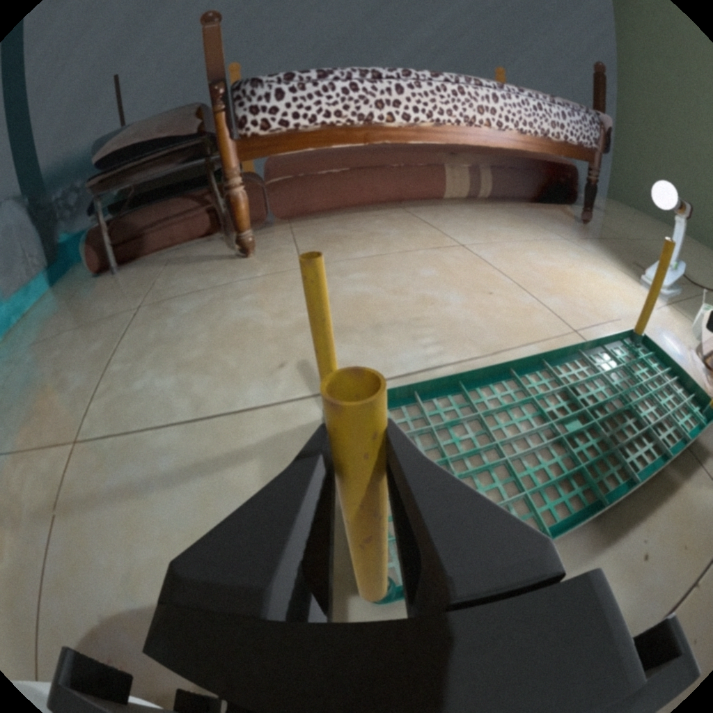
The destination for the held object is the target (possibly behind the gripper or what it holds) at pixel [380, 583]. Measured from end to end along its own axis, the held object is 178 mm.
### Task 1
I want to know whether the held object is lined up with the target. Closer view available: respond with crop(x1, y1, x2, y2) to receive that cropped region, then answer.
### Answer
crop(330, 540, 430, 640)
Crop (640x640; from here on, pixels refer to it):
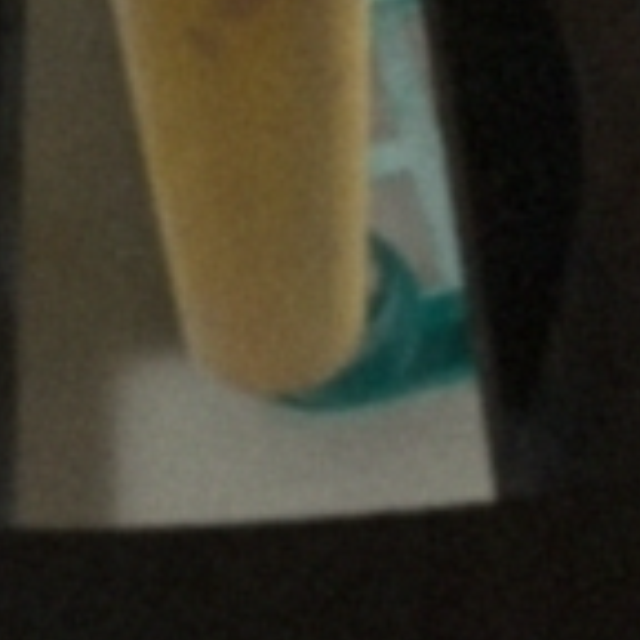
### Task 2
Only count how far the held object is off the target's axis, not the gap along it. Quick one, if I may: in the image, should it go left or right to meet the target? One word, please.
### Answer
right
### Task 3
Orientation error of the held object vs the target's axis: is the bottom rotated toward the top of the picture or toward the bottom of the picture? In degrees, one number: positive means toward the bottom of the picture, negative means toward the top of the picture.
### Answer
+8
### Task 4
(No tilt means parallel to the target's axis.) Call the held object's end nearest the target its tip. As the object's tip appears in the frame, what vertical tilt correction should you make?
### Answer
Tip tilted up
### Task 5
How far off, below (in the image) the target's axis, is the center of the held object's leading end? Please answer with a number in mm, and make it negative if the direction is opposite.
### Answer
+5.5
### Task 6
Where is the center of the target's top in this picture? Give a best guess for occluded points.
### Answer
(324, 275)
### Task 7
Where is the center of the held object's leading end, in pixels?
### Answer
(274, 316)
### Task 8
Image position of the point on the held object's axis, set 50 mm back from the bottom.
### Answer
(257, 149)
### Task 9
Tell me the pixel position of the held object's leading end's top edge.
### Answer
(272, 237)
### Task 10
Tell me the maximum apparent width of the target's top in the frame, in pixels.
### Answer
140 px
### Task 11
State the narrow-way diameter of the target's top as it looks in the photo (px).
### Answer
126 px
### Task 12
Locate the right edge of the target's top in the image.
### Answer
(394, 272)
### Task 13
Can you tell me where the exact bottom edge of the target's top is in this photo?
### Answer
(326, 340)
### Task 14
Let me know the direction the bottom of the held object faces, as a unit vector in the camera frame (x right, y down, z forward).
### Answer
[0.07, 0.86, 0.51]
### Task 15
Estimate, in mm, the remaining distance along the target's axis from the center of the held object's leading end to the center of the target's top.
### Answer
Hard to tell when looking along the axis: probably 0 to 12 mm. A look from the side would help.
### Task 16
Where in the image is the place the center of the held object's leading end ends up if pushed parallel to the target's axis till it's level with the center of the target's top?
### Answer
(275, 323)
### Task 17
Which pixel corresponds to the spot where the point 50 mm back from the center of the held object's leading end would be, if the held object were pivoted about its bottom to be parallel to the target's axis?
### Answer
(260, 224)
